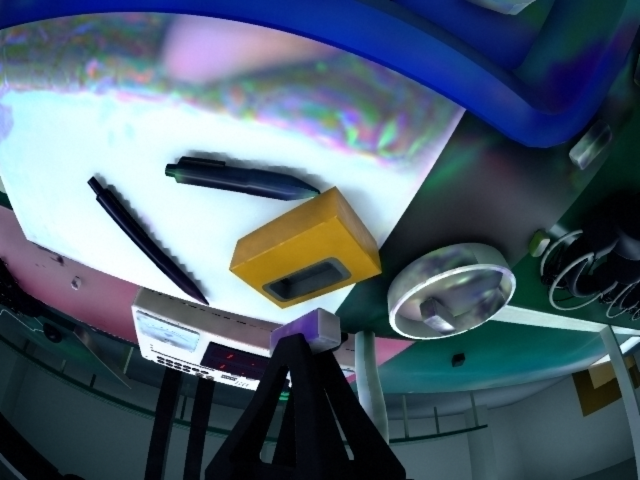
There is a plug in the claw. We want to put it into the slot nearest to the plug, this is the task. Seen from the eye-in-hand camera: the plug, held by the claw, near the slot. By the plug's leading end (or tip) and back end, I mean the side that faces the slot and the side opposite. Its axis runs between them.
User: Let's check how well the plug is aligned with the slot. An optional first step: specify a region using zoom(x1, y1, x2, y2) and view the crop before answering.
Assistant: zoom(240, 240, 360, 360)
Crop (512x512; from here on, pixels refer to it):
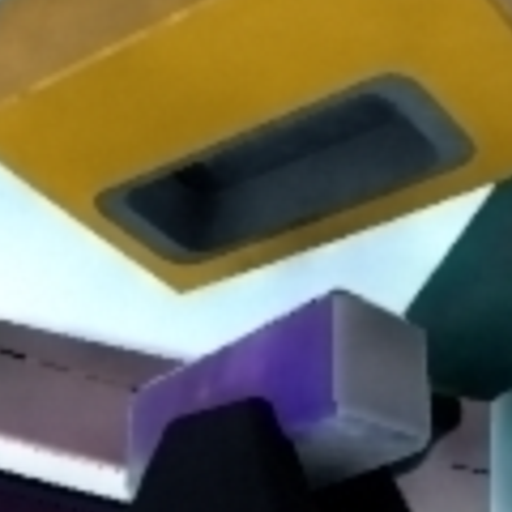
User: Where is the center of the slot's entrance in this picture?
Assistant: (276, 180)
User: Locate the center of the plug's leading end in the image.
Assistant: (269, 354)
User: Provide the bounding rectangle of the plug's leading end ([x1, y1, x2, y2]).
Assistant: [127, 276, 428, 416]
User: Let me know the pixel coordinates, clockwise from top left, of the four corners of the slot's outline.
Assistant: (114, 196), (377, 86), (450, 161), (194, 256)
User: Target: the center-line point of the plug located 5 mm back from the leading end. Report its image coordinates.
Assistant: (269, 393)
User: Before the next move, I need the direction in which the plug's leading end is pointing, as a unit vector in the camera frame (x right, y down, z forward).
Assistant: [-0.03, -0.72, 0.69]
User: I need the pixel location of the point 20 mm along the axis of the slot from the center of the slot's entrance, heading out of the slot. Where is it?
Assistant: (267, 324)
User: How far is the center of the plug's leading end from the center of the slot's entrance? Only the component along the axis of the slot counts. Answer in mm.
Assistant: 19.2 mm
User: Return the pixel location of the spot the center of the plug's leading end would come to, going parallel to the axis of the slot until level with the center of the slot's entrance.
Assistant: (277, 221)
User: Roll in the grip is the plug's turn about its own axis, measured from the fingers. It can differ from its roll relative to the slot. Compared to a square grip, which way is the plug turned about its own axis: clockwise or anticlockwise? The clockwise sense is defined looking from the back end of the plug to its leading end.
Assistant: Anticlockwise
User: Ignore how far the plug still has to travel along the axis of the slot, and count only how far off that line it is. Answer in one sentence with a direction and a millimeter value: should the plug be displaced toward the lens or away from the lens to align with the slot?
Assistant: It should be displaced 8.6 mm toward the lens.
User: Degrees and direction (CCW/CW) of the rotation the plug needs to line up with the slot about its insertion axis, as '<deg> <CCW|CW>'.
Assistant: 11 CW
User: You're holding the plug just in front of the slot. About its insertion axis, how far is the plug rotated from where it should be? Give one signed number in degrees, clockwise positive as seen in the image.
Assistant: -11°
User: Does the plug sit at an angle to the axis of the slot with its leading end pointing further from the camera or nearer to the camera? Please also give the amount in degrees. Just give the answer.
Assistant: Nearer, 1°
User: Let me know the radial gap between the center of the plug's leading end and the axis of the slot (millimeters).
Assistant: 8.7 mm
